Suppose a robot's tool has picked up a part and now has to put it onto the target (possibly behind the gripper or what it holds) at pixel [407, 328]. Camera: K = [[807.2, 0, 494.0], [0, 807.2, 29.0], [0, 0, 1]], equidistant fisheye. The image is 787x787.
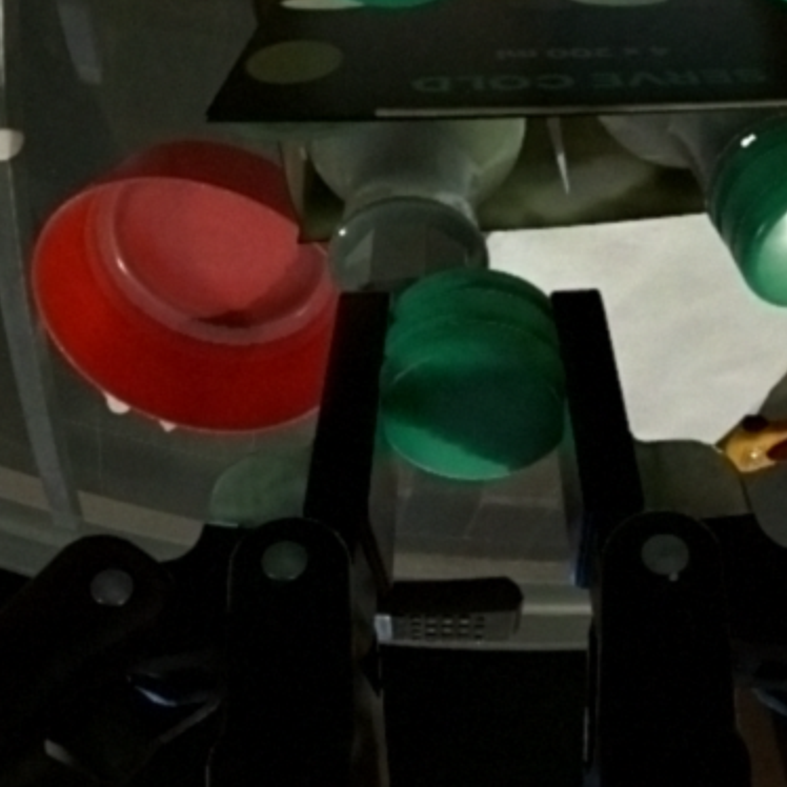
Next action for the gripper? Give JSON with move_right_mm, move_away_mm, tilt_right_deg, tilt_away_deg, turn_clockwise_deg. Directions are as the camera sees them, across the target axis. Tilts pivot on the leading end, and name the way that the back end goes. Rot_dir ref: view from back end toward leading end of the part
{"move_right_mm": -9.6, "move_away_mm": 1.6, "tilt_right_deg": 4, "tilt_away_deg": 4, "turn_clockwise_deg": 0}
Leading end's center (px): (474, 338)
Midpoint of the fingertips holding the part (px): (473, 334)
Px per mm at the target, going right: 6.9
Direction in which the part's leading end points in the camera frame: [-0.01, -0.30, 0.95]
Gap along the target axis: 4 mm
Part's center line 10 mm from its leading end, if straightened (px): (479, 389)
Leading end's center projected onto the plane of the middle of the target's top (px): (473, 318)
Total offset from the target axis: 10 mm
